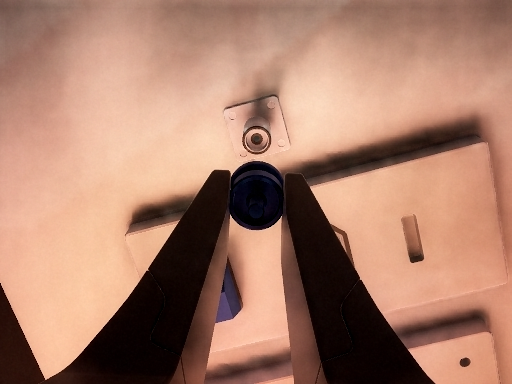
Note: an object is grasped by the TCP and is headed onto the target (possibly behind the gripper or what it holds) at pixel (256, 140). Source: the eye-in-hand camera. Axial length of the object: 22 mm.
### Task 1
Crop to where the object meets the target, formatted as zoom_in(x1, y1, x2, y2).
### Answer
zoom_in(140, 110, 310, 280)
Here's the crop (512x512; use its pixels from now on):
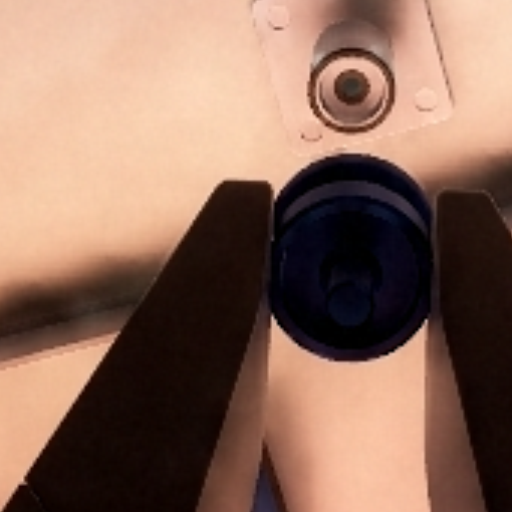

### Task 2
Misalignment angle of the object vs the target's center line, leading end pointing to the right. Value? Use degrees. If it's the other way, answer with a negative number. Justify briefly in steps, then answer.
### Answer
Leading end at (351, 235)
20 mm back along its center line: (349, 299)
If it were straight, that would be at (350, 319)
The difference has a component of 0.1 px to the left
At about 13.68 px/mm, that's 0.1 / 13.68 = 0.0 mm
Its back end leans asin(0.0 / 20) = 0° that way
Answer: 0

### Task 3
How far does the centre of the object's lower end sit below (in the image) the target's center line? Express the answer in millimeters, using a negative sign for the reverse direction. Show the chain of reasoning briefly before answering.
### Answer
Leading end at (351, 235), target at (351, 92)
Gap along the axis ≈ 20.0 mm
Pushed straight on, it lands at (353, 172)
Its miss has a component of 79.7 px toward the bottom of the picture
Scale that way ≈ 10.18 px/mm
Offset = 79.7 / 10.18 = 7.8 mm
Answer: 7.8

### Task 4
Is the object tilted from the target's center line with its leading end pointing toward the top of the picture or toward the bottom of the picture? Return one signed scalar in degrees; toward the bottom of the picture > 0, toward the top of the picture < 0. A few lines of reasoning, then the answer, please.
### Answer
Leading end at (351, 235)
20 mm back along its center line: (349, 299)
If it were straight, that would be at (350, 319)
The difference has a component of 19.1 px toward the top of the picture
At about 12.84 px/mm, that's 19.1 / 12.84 = 1.5 mm
Its back end leans asin(1.5 / 20) = 4° that way, so its leading end points toward the bottom of the picture
Answer: 4

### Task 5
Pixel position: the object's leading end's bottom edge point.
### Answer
(351, 317)

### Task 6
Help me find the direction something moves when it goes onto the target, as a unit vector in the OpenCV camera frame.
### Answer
[0.01, -0.31, 0.95]
